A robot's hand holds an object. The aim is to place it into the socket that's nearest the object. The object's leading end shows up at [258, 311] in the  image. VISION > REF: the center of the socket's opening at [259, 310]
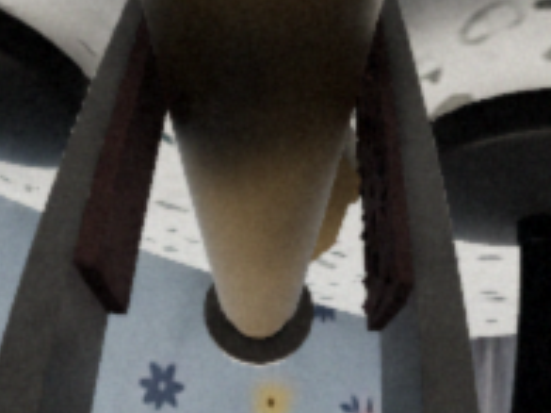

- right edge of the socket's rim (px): [290, 310]
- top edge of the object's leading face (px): [258, 285]
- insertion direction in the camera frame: [-0.01, 0.50, 0.87]

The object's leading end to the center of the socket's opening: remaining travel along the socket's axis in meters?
Hard to tell from nearly end-on: roughly 0.0000 to 0.0190 m. A look from the side would help.
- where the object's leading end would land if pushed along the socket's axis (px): [258, 312]
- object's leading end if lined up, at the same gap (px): [259, 309]

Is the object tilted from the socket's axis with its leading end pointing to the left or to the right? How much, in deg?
0°

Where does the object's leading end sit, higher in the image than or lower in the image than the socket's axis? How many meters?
lower, 0.0007 m

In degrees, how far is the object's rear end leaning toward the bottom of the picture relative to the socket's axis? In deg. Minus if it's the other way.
-9

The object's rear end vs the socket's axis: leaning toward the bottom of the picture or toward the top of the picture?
up
